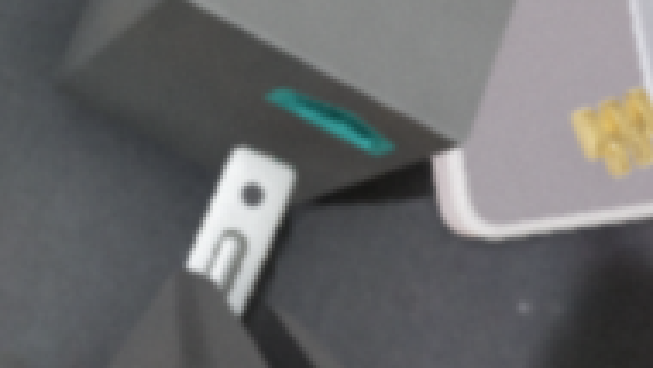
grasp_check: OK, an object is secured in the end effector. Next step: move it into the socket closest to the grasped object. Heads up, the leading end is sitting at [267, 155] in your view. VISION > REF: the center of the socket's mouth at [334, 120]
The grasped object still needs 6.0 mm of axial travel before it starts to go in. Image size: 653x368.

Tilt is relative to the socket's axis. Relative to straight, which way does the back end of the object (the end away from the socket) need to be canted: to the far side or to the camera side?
Camera side

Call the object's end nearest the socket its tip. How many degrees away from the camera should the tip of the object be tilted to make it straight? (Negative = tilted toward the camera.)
8°

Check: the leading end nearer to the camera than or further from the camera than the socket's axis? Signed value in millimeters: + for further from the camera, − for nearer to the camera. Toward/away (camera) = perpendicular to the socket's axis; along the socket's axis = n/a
0

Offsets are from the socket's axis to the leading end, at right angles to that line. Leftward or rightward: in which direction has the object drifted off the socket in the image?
Leftward

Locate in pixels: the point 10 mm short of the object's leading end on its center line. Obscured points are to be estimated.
[228, 251]

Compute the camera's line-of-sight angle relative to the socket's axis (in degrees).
69 degrees

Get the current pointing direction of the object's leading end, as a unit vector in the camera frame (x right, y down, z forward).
[0.38, -0.91, 0.18]

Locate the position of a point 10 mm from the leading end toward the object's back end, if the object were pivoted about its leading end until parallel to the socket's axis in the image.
[230, 249]

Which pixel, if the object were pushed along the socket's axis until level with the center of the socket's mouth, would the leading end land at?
[288, 101]

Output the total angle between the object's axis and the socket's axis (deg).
8 degrees
